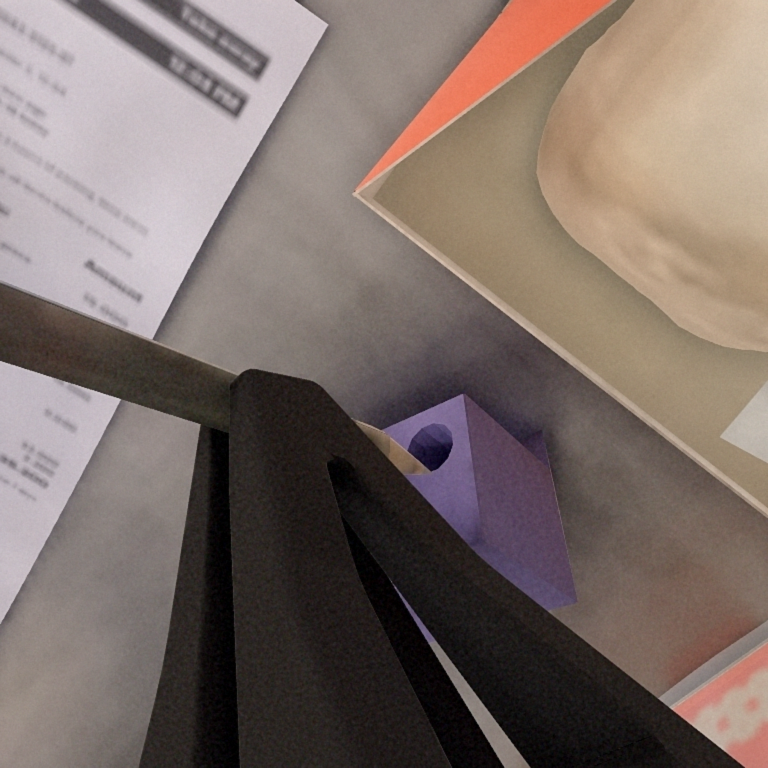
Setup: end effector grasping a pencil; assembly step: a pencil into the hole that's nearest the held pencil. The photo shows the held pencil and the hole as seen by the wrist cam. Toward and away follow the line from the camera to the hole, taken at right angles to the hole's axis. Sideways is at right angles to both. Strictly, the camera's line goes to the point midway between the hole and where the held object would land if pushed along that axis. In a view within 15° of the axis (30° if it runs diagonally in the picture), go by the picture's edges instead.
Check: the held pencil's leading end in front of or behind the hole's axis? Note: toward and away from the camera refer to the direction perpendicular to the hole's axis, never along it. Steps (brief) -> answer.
Leading end at (433, 474), hole at (429, 448)
Gap along the axis ≈ 6.0 mm
Pushed straight in, it lands at (452, 487)
Its miss has a component of 41.2 px toward the viewer
Scale that way ≈ 4.06 px/mm
Offset = 41.2 / 4.06 = 10.1 mm
Answer: In front

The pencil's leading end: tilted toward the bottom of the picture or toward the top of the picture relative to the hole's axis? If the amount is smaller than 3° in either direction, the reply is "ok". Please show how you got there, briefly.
Leading end at (433, 474)
50 mm back along its center line: (192, 388)
If it were straight, that would be at (221, 322)
The difference has a component of 69.2 px toward the bottom of the picture
At about 7.89 px/mm, that's 69.2 / 7.89 = 8.8 mm
Its rear end leans asin(8.8 / 50) = 10° that way, so its leading end points toward the top of the picture
Answer: Up

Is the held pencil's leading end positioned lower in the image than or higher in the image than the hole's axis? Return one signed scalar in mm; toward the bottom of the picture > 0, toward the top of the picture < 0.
3.3

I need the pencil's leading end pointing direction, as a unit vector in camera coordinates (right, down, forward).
[0.65, 0.30, 0.69]

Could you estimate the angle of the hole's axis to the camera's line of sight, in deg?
43°
